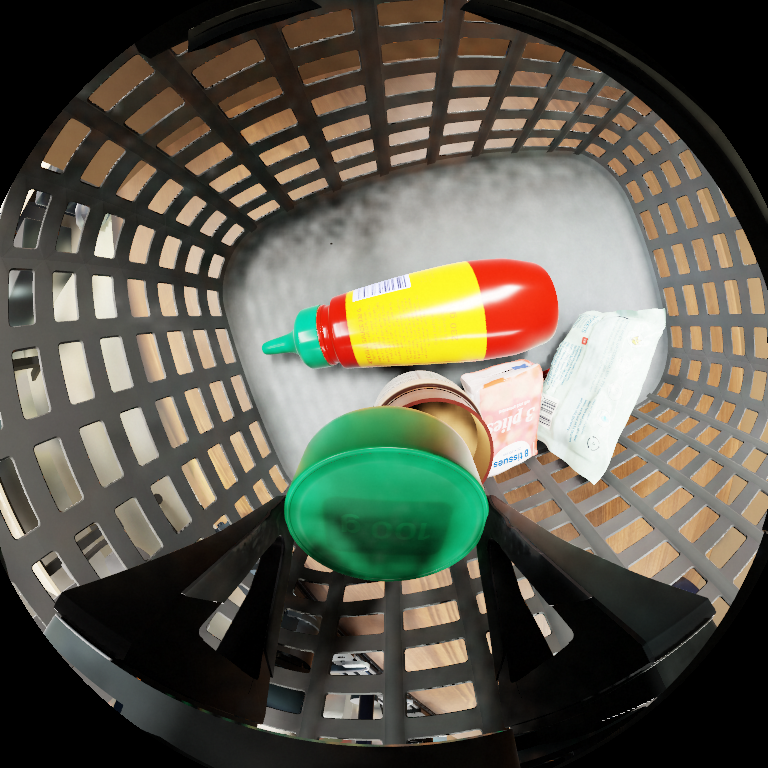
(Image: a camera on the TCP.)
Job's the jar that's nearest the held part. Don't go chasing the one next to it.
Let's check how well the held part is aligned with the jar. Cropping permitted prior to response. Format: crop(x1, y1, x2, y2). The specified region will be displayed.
crop(170, 210, 580, 620)
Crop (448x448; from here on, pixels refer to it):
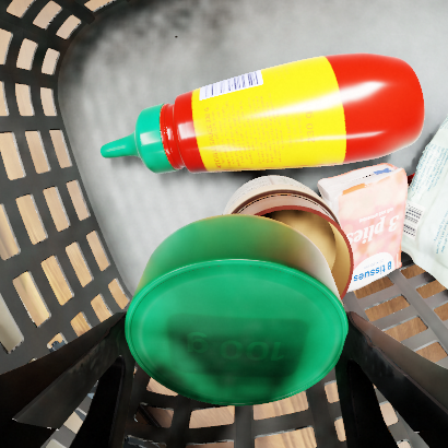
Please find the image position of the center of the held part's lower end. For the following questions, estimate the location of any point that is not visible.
[237, 299]
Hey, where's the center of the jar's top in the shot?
[287, 273]
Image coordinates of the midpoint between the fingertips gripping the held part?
[236, 331]
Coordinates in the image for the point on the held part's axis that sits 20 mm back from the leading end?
[236, 341]
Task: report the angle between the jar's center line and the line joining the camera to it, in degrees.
25 degrees
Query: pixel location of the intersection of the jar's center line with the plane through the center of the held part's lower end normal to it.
[295, 300]
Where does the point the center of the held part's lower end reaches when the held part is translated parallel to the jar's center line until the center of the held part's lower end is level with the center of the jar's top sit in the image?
[238, 272]
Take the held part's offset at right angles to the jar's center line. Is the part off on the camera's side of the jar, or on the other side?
the camera's side
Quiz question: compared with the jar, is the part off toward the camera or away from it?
Toward it
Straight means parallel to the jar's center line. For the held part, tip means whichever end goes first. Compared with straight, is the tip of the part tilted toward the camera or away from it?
The tip is tilted 12° toward the camera.
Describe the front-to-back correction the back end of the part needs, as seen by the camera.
Leaning toward the camera
